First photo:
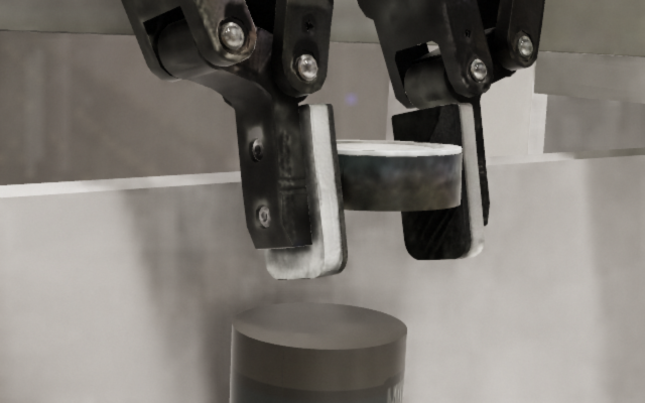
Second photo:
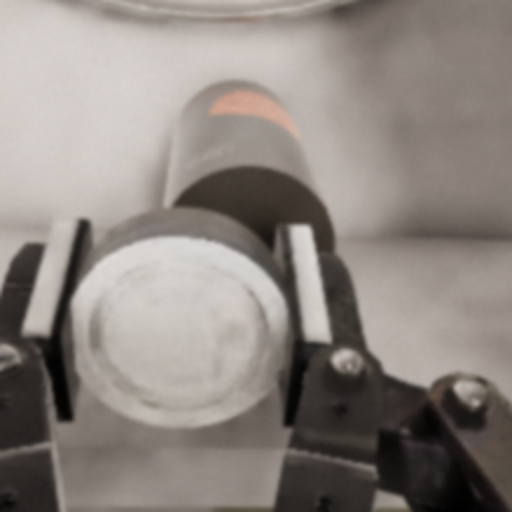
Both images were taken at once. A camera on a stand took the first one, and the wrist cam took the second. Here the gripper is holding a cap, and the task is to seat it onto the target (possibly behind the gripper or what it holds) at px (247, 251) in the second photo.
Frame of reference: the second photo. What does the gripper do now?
Swing the cap's tail end 3 deg toward the camera, pivoting on its leading end. Move the cap 14 mm right and 2 mm away from the camera. Then guide it straight on.
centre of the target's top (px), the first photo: (319, 324)
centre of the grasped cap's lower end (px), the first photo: (373, 200)
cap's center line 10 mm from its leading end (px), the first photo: (374, 157)
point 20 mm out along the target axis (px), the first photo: (323, 238)
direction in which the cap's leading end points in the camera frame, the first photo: [-0.02, 0.99, 0.11]
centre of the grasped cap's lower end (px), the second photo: (182, 303)
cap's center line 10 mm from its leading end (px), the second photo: (180, 331)
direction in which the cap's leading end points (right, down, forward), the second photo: [-0.05, -0.48, 0.87]
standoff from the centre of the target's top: 28 mm
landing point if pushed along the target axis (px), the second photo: (186, 245)
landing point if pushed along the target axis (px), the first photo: (367, 317)
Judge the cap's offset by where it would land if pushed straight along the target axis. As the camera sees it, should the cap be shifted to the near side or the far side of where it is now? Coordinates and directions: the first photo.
the near side
